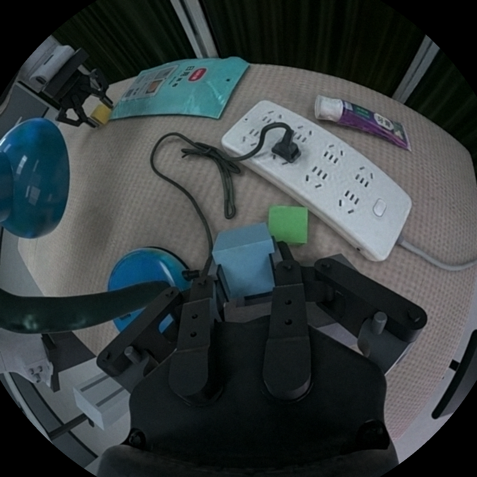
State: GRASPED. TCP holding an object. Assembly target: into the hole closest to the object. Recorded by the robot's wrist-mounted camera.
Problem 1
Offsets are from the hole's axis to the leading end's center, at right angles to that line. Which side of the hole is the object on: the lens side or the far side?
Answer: the lens side
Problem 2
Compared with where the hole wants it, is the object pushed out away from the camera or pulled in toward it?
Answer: Pulled in
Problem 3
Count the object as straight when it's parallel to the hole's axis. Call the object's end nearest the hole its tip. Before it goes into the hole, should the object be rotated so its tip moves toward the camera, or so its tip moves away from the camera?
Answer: It should be rotated so its tip moves toward the camera.
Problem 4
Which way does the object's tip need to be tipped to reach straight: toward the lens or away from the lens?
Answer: Toward the lens, by 4°.
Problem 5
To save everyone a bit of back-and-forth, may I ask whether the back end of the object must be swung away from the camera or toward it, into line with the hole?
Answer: Away
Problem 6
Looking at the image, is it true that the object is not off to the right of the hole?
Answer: Yes
